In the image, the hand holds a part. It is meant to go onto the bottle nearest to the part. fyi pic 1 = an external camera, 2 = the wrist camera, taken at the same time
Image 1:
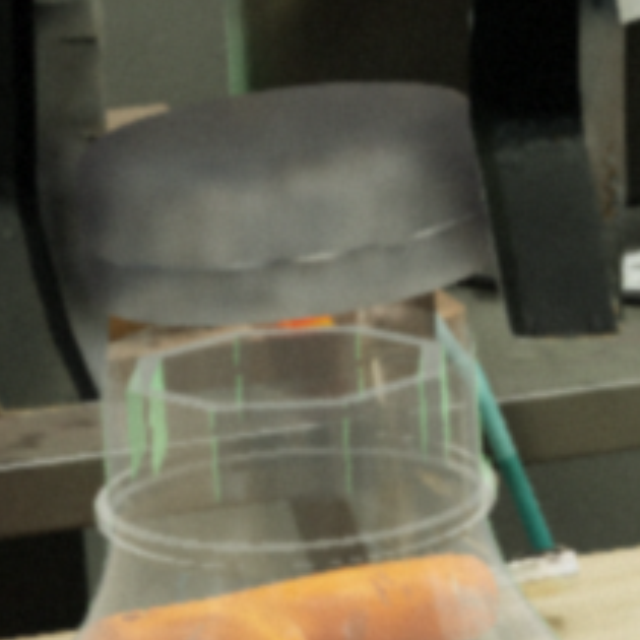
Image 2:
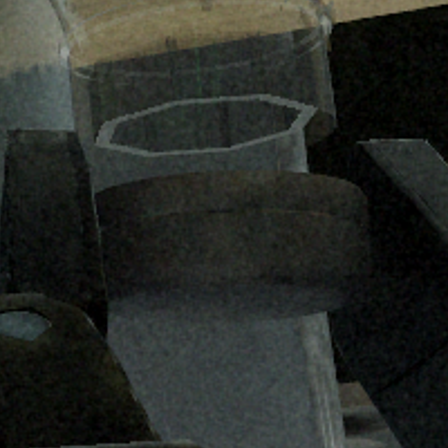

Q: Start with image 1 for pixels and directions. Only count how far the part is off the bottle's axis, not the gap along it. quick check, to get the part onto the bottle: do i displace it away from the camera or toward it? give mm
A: away from the camera, 2 mm

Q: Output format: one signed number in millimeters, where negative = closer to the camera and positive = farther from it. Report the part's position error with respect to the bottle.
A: -2

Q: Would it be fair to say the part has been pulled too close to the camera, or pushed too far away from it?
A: pulled

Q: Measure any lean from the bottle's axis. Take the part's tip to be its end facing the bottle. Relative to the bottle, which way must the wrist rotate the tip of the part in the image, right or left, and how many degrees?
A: Left, 4 degrees

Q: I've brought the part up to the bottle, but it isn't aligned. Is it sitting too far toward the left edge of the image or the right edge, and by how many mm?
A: The right edge, 1 mm

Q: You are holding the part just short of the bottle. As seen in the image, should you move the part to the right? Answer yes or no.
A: No

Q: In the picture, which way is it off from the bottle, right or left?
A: right
